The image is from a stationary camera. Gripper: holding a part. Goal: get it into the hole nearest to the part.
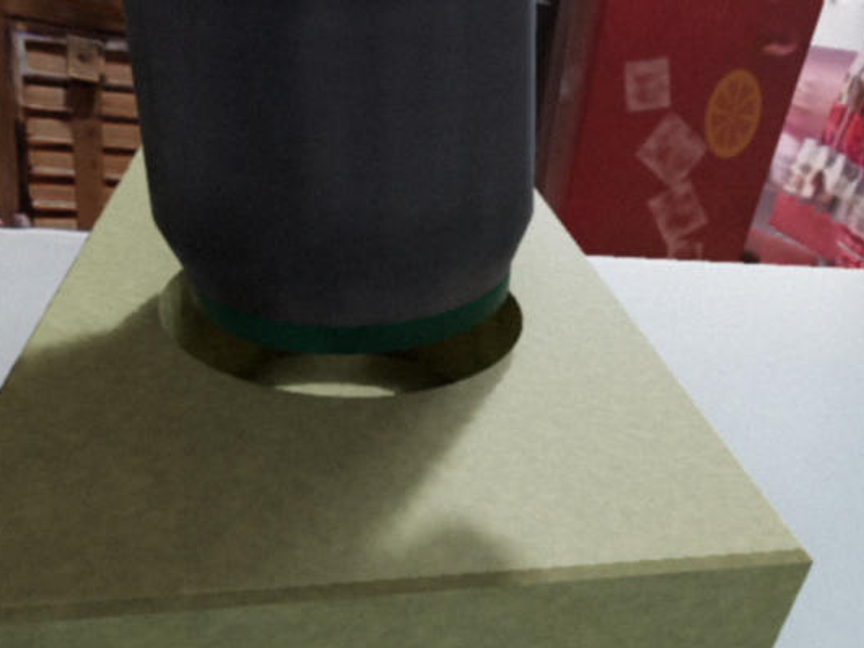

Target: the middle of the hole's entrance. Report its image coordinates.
(349, 300)
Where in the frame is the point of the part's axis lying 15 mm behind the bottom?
(347, 139)
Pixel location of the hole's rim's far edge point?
(352, 234)
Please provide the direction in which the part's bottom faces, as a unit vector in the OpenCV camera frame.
[-0.05, 0.83, 0.55]
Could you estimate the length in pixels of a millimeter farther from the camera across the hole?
4.0
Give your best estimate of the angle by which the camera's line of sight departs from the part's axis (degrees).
64.9
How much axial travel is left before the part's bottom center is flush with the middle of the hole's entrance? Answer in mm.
2.9 mm
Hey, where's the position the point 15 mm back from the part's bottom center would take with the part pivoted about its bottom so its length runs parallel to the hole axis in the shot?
(359, 140)
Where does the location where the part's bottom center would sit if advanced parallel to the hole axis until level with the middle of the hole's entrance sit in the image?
(355, 299)
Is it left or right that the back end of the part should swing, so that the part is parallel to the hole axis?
Right
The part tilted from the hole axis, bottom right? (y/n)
Yes
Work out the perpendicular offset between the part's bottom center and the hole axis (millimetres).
0.7
